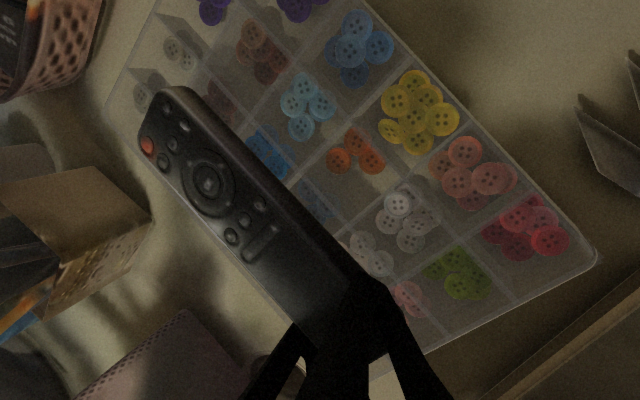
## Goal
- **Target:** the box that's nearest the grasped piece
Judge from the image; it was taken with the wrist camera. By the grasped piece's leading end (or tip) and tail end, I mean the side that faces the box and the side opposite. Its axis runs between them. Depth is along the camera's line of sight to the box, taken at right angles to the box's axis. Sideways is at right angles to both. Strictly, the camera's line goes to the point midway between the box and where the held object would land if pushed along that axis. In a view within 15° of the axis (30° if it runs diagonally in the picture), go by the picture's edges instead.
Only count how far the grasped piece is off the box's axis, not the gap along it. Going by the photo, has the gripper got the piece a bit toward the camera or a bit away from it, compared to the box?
A bit away from the camera, 22 mm.

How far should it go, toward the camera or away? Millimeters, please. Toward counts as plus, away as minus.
+22 mm

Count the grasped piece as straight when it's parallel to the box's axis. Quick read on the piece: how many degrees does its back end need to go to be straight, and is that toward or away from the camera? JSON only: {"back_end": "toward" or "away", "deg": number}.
{"back_end": "toward", "deg": 4}

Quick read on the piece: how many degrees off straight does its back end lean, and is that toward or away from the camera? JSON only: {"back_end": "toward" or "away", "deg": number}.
{"back_end": "away", "deg": 4}

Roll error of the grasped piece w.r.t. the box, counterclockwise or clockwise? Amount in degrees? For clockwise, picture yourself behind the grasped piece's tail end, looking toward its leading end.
2° counterclockwise

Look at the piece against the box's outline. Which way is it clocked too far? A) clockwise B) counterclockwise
B
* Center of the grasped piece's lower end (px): (273, 221)
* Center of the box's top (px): (297, 172)
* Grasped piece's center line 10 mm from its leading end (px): (261, 230)
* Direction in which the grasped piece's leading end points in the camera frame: [0.42, -0.32, 0.85]
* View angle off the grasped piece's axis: 40°
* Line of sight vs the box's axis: 29°
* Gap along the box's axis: 4 mm
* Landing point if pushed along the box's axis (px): (278, 218)
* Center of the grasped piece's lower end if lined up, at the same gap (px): (293, 174)
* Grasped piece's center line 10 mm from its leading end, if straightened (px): (262, 230)
